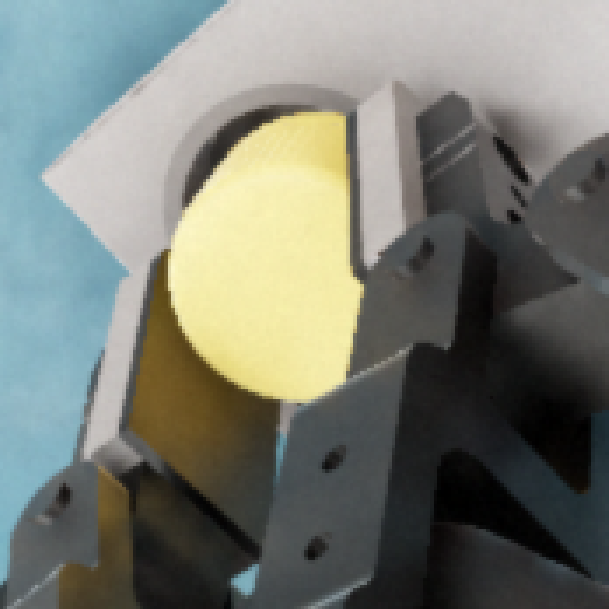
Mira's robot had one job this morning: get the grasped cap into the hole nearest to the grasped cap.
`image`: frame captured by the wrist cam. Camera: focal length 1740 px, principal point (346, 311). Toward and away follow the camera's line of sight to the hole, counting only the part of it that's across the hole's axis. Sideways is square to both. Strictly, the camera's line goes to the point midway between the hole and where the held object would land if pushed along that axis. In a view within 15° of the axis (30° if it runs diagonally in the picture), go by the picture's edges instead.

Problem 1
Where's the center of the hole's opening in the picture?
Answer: (300, 221)
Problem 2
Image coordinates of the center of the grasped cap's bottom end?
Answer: (324, 230)
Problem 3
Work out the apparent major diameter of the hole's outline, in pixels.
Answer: 246 px
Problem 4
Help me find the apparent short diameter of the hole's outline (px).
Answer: 220 px
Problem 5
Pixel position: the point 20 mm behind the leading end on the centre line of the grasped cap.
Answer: (290, 287)
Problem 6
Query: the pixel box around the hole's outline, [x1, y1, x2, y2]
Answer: [182, 104, 422, 331]
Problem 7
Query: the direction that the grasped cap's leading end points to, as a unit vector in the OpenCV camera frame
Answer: [0.17, -0.36, 0.92]
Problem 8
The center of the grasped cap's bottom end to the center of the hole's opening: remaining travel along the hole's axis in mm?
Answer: 3.0 mm
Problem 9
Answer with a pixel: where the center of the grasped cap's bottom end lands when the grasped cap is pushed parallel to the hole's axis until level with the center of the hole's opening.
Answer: (329, 220)
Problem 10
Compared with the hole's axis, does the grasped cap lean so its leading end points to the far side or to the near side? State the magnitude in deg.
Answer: far side, 4 deg
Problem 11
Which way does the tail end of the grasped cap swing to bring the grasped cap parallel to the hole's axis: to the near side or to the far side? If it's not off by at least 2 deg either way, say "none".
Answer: far side
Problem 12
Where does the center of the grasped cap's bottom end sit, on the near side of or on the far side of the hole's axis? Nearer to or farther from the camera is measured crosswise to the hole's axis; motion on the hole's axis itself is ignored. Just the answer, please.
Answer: near side
